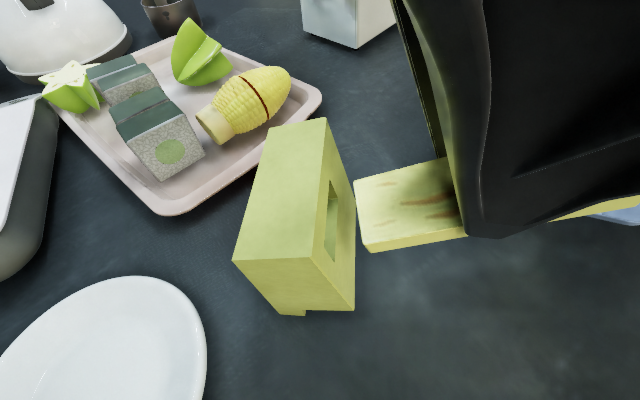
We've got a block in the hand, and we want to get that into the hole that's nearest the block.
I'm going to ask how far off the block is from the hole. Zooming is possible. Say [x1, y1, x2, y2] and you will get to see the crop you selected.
[260, 130, 480, 350]
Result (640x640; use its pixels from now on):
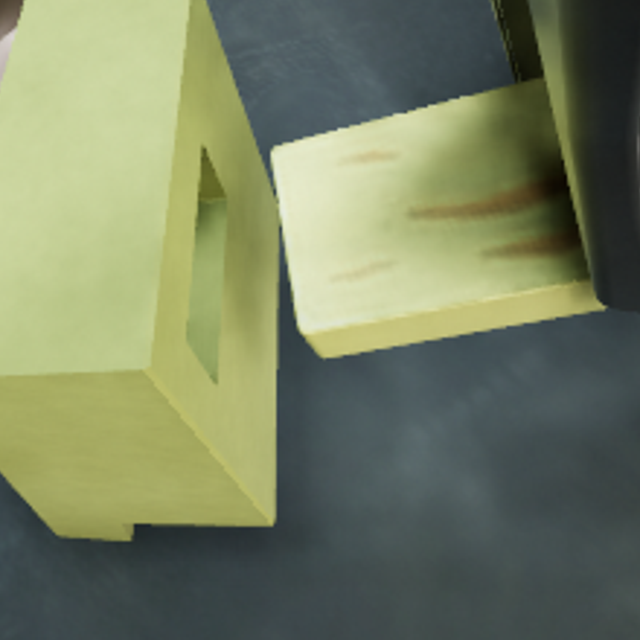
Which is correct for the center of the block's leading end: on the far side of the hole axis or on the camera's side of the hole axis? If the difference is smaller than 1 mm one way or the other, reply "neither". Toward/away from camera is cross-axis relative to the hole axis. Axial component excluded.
Far side
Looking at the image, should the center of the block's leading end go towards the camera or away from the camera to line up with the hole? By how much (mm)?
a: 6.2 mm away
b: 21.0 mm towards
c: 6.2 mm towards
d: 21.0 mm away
c
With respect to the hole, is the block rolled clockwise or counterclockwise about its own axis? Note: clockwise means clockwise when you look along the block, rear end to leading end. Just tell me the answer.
Counterclockwise
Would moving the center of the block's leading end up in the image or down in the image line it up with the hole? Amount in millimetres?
Down, 0.2 mm
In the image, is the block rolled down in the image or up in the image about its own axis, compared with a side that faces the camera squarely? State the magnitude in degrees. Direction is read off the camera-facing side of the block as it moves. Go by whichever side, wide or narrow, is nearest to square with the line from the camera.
Up, 25°
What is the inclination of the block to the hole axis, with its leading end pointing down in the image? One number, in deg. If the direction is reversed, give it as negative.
+7
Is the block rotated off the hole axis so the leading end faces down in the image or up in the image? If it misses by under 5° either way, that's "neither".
Down
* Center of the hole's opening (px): (209,260)
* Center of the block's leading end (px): (292,252)
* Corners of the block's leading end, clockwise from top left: (268,146), (289,184), (317,361), (296,335)
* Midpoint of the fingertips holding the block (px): (602,207)
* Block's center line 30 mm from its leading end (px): (548,195)
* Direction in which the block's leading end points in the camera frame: [-0.93, 0.23, 0.29]
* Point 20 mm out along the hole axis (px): (379,246)
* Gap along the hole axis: 9.1 mm
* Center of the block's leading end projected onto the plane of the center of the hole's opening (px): (221,258)
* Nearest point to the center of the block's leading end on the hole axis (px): (284,254)
